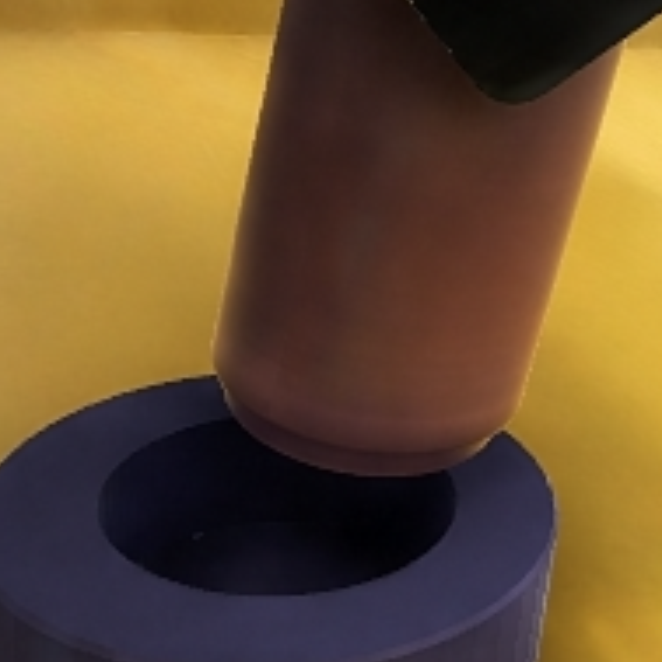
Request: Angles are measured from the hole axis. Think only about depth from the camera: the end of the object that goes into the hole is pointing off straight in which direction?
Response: Away from the camera
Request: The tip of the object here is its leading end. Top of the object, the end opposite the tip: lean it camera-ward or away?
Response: Away
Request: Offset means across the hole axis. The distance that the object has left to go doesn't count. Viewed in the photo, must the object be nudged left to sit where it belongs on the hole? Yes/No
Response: Yes
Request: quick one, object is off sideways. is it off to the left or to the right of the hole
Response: to the right
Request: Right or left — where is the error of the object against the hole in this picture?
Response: Right
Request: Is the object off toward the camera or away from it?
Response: away
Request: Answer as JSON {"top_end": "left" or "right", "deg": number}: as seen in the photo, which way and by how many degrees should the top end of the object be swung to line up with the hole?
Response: {"top_end": "left", "deg": 6}
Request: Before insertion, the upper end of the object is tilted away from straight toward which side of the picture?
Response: Right
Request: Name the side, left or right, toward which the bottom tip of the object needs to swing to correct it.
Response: right
